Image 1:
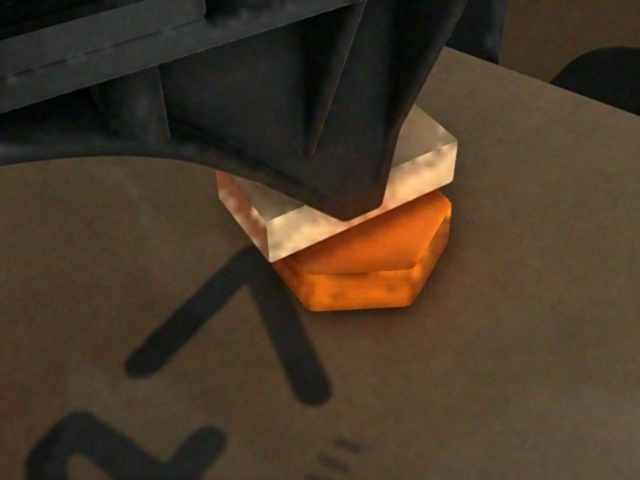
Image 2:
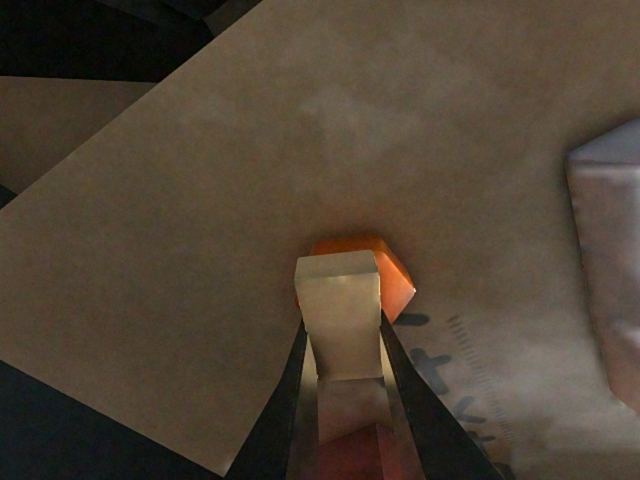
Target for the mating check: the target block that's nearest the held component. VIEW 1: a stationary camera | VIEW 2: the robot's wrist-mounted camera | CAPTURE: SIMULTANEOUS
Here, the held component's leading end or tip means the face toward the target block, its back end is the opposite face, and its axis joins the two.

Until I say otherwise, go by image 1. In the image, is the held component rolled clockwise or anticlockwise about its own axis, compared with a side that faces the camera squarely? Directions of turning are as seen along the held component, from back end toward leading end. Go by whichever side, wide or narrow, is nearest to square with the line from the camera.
anticlockwise
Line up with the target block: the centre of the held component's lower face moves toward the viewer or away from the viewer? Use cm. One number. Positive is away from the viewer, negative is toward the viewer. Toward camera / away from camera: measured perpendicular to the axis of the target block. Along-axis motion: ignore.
-0.36
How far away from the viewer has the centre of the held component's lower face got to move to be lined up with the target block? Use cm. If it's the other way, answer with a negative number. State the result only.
-0.36
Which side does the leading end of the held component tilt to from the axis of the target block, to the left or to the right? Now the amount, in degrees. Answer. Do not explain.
left, 1 degree
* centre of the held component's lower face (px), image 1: (337, 190)
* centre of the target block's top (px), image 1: (354, 207)
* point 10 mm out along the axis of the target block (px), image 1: (353, 180)
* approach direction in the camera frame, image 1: [0.04, 0.70, 0.71]
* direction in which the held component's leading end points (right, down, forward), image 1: [0.02, 0.70, 0.71]
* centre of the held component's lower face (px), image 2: (342, 307)
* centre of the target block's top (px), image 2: (353, 298)
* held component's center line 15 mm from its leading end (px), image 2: (344, 335)
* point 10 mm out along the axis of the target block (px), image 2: (355, 315)
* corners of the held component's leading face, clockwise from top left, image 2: (297, 256), (372, 247), (377, 348), (318, 353)
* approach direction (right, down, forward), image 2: [0.02, -0.51, 0.86]
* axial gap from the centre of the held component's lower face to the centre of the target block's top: 0.30 cm
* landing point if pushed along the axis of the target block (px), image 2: (341, 302)
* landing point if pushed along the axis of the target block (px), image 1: (337, 199)
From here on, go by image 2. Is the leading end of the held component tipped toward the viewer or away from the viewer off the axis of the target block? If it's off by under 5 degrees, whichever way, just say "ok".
ok
